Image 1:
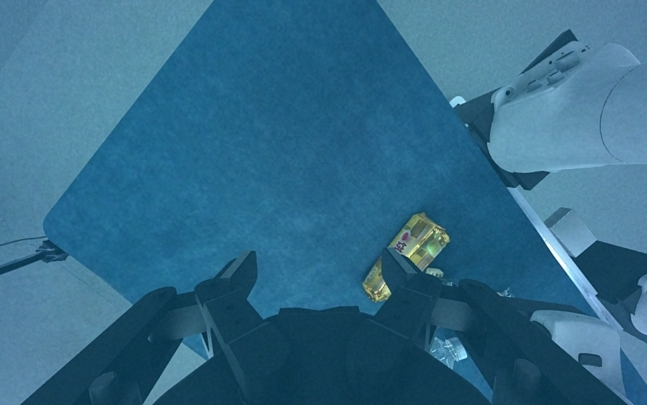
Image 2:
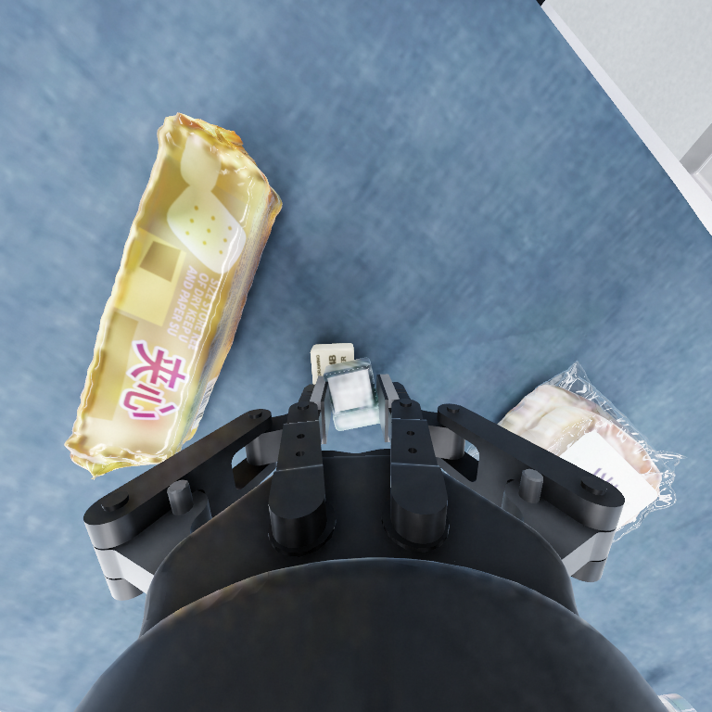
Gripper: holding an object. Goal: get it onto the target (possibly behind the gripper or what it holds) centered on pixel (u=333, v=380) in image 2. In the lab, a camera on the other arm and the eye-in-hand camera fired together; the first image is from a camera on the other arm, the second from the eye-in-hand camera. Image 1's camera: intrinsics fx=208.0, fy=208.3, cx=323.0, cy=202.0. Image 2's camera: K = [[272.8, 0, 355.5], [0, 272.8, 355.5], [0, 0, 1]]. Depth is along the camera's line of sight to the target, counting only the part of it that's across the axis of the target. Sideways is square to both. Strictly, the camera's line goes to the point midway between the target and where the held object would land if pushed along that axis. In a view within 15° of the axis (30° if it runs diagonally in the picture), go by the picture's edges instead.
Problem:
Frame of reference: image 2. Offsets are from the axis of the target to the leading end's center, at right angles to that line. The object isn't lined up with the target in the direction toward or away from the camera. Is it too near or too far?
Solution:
Too far
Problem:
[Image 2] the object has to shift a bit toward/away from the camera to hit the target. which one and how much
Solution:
toward, 3.4 mm
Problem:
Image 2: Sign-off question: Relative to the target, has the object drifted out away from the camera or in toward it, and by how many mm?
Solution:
Out away from the camera, 3.4 mm
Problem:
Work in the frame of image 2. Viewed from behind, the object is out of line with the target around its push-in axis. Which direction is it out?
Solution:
Counterclockwise
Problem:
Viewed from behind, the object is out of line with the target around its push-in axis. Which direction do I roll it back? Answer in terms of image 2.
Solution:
Clockwise
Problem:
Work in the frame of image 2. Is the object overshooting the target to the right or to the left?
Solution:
right
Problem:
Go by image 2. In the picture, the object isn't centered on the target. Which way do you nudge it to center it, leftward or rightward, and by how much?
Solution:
Leftward, 11.8 mm
